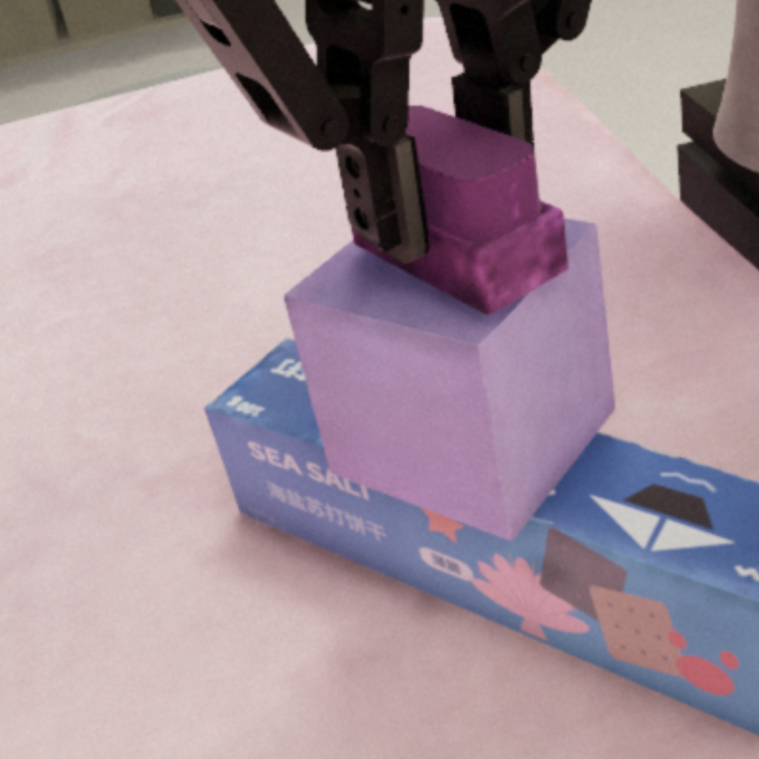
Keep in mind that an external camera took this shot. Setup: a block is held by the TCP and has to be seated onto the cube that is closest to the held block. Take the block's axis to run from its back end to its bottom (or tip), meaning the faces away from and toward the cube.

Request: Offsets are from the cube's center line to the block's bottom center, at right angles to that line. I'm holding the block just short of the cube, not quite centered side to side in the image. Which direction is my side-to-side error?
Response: Rightward.

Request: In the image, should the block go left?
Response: Yes

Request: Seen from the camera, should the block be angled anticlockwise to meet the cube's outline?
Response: Yes

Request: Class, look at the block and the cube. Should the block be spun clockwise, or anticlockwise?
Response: anticlockwise

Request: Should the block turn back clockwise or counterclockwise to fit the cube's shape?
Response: counterclockwise

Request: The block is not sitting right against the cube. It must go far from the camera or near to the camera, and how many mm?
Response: Far from the camera, by 4.8 mm.
